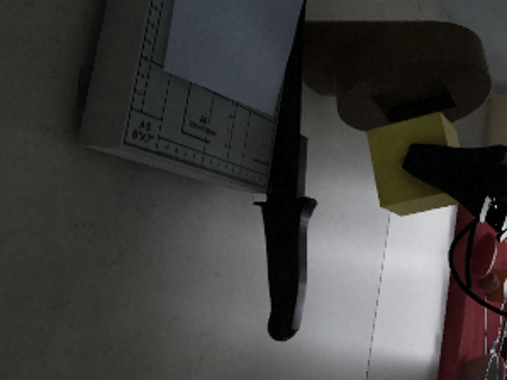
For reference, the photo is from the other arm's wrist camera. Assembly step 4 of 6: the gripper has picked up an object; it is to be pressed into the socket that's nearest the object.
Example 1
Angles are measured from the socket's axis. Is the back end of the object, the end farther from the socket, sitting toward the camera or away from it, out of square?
Away from it

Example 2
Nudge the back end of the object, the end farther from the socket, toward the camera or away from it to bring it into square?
Toward the camera

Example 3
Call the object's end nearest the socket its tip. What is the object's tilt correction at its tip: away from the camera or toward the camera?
The tip needs 9° away from the camera.

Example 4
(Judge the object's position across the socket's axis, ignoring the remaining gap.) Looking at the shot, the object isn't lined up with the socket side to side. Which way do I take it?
Right

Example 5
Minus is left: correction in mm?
6 mm

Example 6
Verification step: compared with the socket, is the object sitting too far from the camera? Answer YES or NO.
NO

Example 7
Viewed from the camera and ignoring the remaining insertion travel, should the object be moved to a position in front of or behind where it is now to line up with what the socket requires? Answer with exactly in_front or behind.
behind
